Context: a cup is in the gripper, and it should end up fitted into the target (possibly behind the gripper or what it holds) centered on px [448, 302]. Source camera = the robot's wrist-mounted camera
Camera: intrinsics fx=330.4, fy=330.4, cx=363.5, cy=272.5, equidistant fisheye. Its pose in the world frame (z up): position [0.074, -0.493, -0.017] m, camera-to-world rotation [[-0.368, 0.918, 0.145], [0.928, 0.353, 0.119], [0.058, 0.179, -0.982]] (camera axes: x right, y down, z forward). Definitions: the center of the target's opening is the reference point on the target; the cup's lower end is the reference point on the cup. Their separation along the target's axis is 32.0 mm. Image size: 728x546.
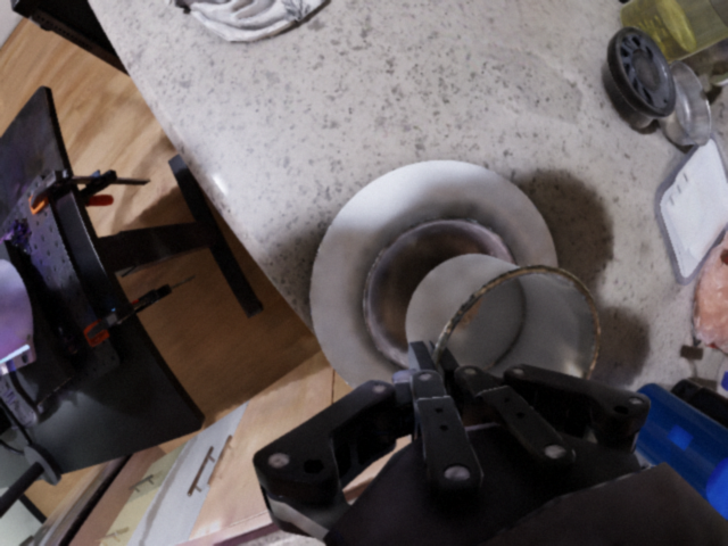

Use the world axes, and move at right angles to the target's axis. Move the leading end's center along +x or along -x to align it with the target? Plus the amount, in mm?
-x, 1 mm

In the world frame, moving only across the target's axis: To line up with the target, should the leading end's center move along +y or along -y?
-y

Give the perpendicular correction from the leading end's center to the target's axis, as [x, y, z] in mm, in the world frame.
[-1.5, -6.2, 0.0]

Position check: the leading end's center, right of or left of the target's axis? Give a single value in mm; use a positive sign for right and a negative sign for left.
5

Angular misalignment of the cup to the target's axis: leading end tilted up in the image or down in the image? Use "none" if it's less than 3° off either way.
none

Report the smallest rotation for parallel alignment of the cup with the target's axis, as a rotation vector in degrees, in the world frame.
[1, 0, 0]

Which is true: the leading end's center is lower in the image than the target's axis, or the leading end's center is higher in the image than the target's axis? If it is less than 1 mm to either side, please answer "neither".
Lower

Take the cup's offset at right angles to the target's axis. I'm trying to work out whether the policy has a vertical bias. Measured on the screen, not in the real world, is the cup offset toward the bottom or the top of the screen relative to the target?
Bottom

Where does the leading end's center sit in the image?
x=468, y=319

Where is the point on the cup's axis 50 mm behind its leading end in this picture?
x=500, y=346

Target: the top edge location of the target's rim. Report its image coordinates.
x=451, y=219

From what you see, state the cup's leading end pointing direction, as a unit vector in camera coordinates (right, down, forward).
[-0.07, -0.18, 0.98]

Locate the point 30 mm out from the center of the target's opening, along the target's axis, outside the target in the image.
x=461, y=313

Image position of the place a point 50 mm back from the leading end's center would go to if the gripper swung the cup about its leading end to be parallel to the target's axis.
x=499, y=346

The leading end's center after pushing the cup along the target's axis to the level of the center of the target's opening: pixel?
x=454, y=306
